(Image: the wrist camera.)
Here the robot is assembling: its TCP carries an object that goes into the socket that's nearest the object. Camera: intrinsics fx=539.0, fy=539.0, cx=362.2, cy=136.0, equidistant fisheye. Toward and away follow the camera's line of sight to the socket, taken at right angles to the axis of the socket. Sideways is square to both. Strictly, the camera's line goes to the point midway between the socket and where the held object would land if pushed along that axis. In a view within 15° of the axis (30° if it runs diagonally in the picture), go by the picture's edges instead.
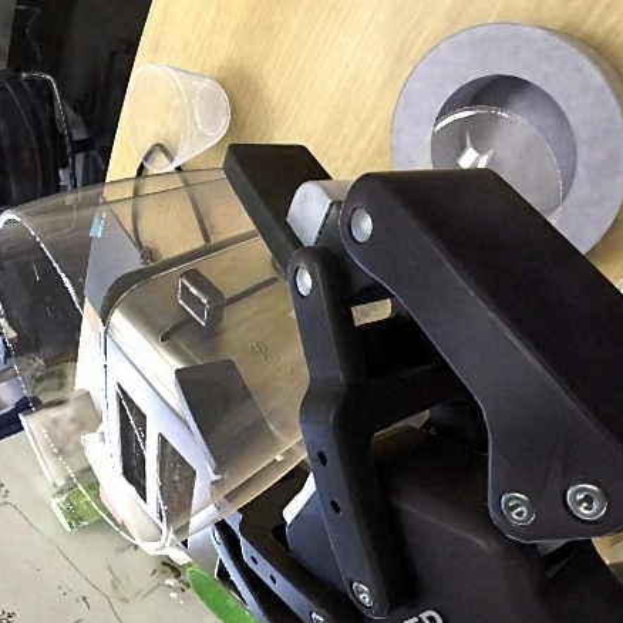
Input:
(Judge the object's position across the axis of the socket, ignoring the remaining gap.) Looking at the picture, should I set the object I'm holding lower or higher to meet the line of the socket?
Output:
higher
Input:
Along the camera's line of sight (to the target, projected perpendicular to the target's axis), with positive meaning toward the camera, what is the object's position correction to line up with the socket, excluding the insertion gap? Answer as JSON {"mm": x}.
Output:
{"mm": 6.0}
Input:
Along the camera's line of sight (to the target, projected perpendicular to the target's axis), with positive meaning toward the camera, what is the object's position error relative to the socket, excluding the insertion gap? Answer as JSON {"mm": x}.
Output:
{"mm": -6.0}
